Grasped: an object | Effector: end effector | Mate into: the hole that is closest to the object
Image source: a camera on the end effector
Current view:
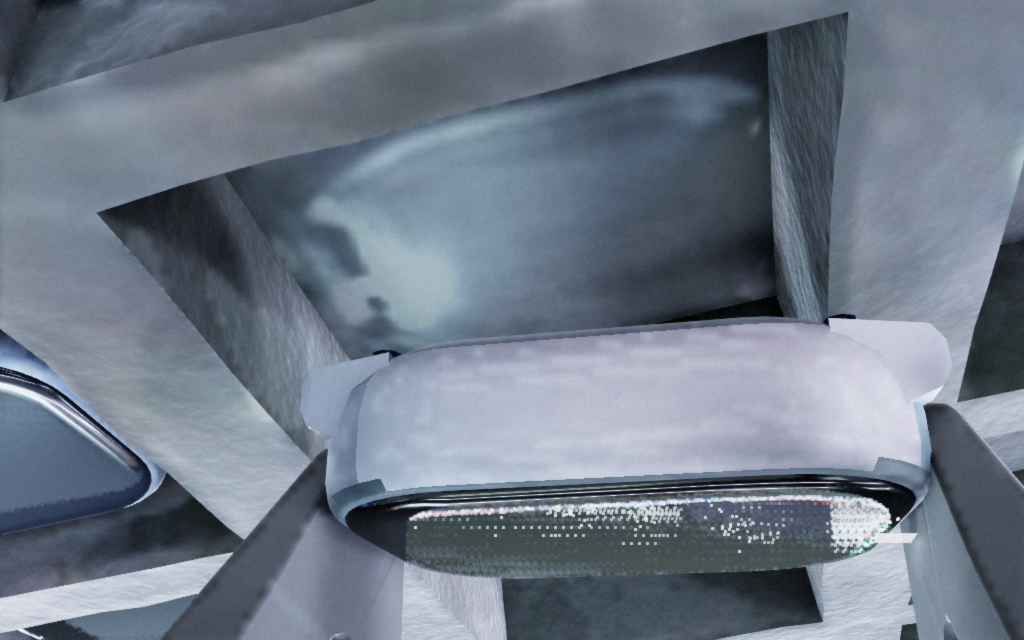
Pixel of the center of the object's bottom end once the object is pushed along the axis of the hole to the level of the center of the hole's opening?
(602, 310)
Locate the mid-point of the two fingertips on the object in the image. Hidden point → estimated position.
(623, 467)
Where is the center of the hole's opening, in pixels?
(534, 343)
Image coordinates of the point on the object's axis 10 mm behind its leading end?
(623, 496)
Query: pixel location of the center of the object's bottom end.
(617, 384)
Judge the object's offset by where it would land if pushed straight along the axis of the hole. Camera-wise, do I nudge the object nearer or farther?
farther
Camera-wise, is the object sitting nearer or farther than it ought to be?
nearer
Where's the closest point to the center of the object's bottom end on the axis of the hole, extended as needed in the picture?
(544, 416)
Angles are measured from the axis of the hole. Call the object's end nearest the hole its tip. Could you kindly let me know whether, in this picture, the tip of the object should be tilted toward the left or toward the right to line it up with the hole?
The tip should be tilted toward the left.
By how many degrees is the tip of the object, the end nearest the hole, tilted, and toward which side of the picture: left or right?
7° to the right
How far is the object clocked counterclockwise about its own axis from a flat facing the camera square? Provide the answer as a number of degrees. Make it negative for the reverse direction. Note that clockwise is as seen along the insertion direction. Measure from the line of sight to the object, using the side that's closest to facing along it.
4
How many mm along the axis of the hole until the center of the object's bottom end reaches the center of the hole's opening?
9 mm
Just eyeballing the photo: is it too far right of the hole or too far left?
It's too far right.
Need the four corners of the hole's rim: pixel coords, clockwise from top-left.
(85, 205), (850, 4), (824, 432), (366, 524)
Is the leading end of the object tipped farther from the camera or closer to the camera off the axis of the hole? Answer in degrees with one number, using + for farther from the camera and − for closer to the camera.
-14
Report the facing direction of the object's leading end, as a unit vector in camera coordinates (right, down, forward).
[0.00, -0.91, 0.41]
